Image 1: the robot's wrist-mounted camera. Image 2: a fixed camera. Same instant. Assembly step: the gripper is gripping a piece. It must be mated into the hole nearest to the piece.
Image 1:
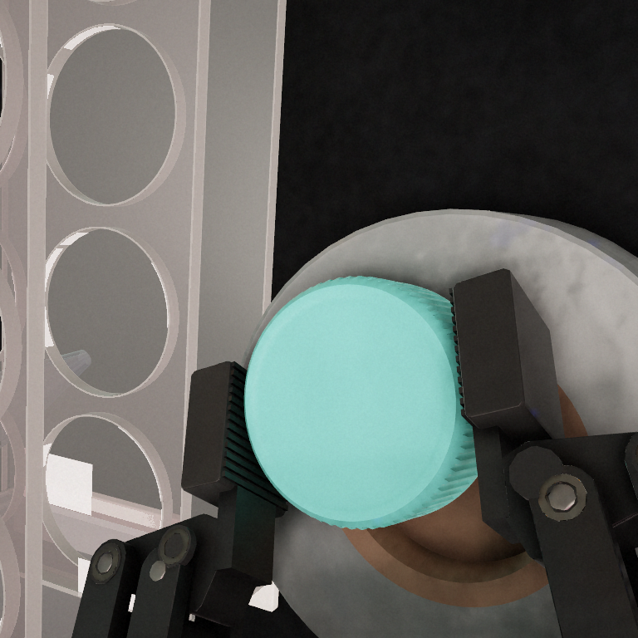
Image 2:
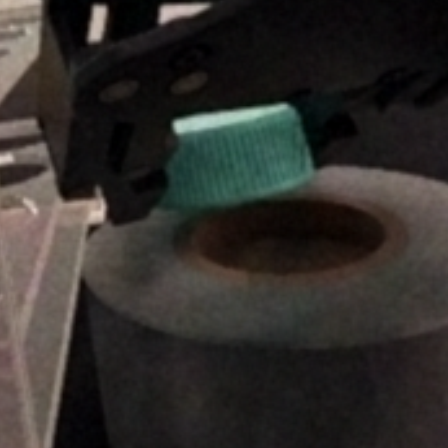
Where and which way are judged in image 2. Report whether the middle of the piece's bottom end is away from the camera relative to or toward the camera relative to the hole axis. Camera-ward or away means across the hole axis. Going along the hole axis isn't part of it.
Away

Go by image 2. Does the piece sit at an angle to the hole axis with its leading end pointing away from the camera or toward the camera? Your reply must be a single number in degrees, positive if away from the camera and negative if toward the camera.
-9

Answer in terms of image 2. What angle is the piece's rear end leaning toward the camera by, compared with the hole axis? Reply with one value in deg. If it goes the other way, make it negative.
-9

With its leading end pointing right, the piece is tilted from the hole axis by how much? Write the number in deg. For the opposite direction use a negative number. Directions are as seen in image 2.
5
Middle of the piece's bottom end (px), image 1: (385, 399)
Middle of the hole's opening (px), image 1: (447, 469)
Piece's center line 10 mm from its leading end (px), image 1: (355, 400)
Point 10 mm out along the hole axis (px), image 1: (427, 489)
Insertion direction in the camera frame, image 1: [0.43, -0.10, 0.90]
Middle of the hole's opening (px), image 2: (285, 232)
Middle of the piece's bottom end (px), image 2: (228, 187)
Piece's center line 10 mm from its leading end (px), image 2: (216, 138)
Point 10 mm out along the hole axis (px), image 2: (277, 180)
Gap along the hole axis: 5.9 mm
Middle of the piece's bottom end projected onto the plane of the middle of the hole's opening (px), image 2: (232, 216)
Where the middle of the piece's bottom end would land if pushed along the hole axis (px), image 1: (399, 391)

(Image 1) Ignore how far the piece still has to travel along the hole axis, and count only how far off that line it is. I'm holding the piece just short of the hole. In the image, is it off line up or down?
up

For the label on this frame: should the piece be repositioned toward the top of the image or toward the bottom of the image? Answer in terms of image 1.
Bottom
